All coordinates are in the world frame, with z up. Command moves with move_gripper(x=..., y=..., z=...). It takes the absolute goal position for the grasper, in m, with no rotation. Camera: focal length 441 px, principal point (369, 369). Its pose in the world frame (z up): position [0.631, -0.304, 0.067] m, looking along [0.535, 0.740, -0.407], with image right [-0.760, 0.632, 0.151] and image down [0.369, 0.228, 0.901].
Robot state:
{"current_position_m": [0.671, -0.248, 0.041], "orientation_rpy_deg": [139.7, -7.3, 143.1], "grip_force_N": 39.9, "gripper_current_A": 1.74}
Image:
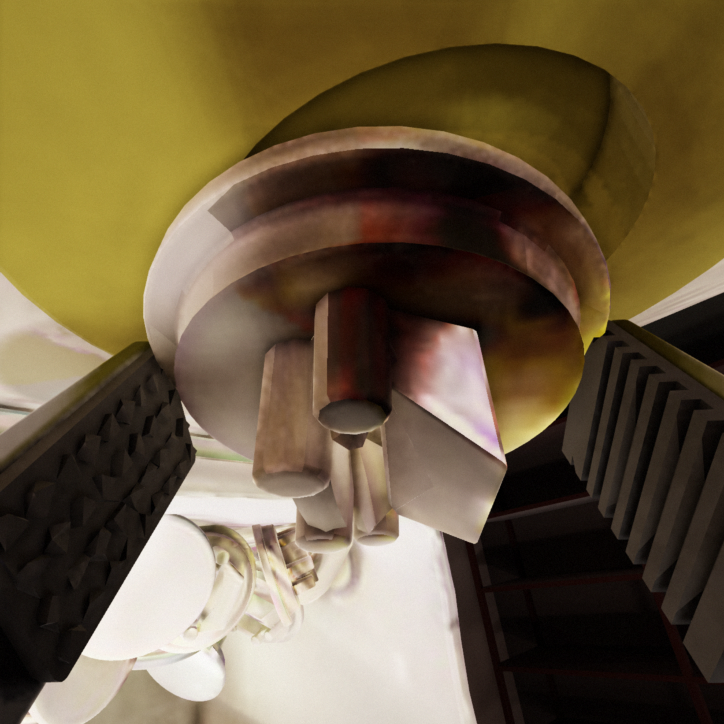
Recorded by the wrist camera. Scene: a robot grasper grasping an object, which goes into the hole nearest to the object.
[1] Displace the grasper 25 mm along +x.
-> move_gripper(x=0.696, y=-0.248, z=0.041)
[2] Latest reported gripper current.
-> 1.74 A
